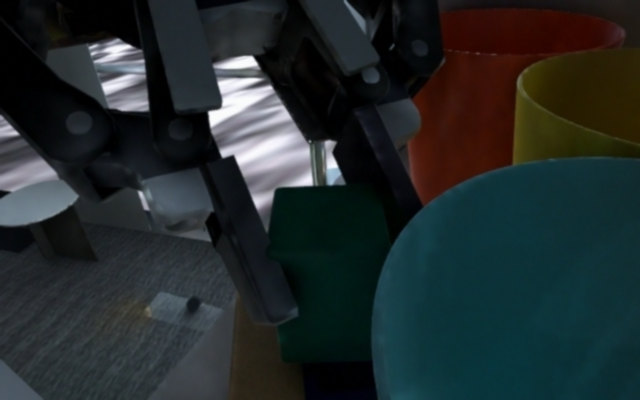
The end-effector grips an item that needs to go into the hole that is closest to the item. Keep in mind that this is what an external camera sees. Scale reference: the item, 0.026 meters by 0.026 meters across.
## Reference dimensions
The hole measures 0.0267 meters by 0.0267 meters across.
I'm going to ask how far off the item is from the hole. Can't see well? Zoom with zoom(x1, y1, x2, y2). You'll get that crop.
zoom(170, 100, 470, 400)
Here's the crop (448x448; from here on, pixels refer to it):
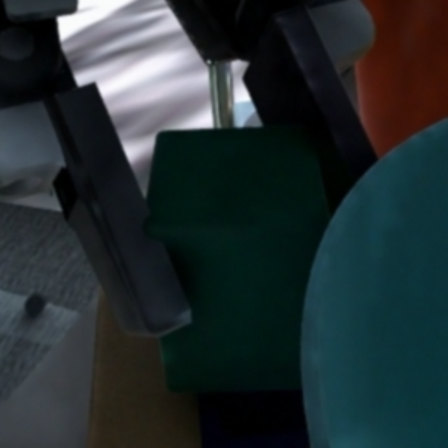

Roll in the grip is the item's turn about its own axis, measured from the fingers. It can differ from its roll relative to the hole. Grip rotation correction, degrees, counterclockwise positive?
+27°

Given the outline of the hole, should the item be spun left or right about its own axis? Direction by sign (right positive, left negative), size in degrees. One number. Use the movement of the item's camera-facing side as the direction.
6

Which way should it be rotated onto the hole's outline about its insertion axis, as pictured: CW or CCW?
CCW

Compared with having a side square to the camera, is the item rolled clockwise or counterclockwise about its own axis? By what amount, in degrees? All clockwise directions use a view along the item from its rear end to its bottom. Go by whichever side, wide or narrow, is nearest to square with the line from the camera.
1° clockwise

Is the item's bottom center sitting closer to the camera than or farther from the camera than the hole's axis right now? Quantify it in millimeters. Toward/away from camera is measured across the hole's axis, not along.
4.6 mm farther

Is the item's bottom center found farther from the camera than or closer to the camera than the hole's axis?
farther

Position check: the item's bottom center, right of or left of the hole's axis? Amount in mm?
8.2 mm left

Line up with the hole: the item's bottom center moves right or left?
right

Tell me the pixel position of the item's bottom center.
(242,332)

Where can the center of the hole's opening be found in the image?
(289,360)

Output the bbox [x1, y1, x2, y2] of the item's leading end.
[165, 278, 324, 396]

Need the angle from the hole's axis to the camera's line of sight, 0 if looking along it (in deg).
39

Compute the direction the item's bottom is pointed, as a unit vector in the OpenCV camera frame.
[0.05, 0.84, 0.54]

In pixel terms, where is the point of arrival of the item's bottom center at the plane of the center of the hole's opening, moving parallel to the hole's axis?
(243,341)
